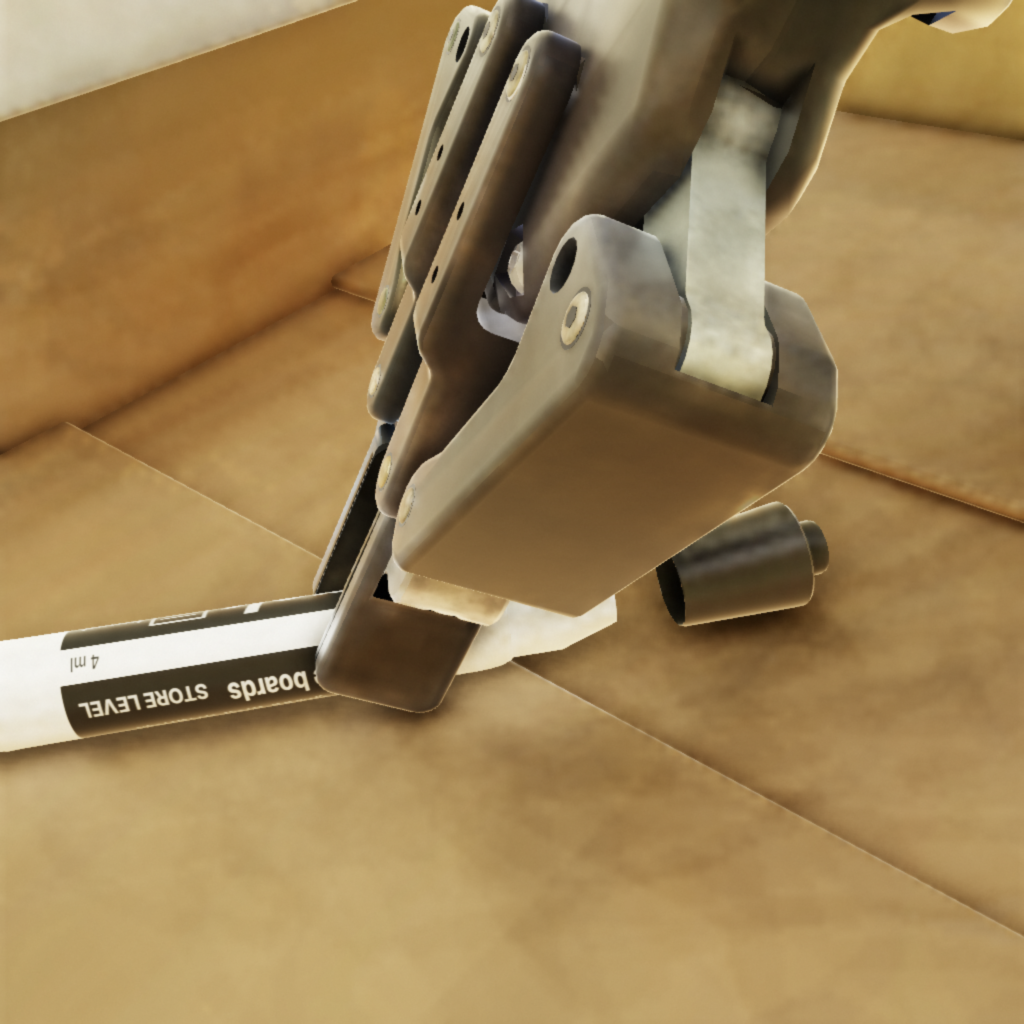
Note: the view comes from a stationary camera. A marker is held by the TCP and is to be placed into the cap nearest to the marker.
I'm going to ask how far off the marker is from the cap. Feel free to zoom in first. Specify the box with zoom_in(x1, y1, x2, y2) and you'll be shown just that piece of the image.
zoom_in(470, 450, 710, 690)
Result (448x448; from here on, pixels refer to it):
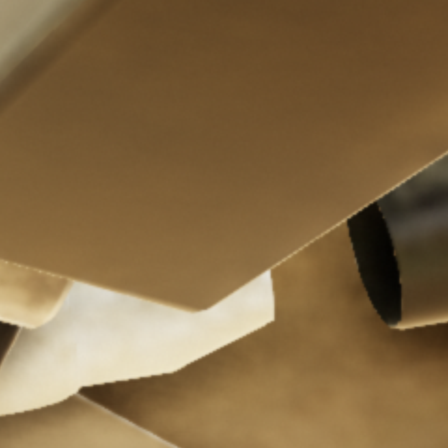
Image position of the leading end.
(265, 277)
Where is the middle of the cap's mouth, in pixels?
(375, 250)
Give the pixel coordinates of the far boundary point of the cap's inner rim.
(357, 255)
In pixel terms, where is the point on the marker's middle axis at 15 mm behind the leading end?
(106, 303)
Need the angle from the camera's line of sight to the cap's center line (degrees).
75°
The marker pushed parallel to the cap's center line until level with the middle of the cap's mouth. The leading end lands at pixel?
(376, 248)
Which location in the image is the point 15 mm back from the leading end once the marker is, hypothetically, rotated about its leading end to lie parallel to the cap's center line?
(110, 318)
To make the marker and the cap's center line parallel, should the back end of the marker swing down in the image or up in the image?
down
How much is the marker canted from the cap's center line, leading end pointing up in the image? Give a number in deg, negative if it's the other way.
-6
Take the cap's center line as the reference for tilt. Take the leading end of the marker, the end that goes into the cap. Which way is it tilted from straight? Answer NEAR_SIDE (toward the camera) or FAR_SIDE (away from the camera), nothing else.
NEAR_SIDE
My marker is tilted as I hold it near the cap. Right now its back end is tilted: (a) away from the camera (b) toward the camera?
a
